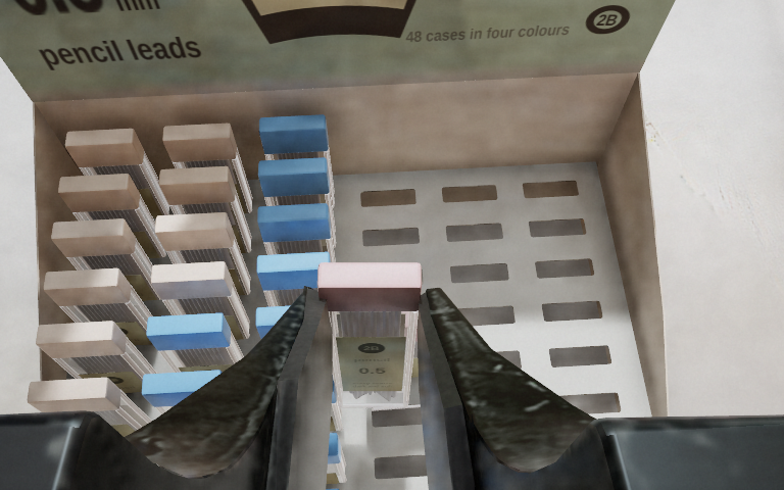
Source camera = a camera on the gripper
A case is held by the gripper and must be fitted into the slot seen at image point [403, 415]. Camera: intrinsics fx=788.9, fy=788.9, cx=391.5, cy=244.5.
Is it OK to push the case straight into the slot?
No. Roll the case 3° counterclockwise, as seen from its upper end. Move the case 8 mm right. Then slide it straight in.
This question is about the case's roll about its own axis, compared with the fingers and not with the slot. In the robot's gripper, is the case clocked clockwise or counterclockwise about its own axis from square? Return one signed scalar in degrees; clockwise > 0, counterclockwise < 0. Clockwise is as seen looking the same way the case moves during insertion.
1
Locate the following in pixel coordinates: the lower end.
x=373, y=398
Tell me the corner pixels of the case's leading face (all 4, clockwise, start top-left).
x=338, y=388, x=407, y=387, x=408, y=408, x=337, y=408
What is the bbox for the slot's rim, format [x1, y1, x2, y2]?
[371, 403, 435, 427]
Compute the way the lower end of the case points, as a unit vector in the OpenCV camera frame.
[-0.01, 0.47, 0.88]
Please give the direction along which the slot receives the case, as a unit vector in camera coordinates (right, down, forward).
[0.00, 0.45, 0.89]
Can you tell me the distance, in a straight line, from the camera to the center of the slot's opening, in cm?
22.5 cm
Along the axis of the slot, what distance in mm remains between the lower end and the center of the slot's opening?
Unclear when looking along the axis: roughly 0 to 22 mm. A look from the side would settle it.
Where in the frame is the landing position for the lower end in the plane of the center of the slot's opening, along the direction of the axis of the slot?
x=374, y=416
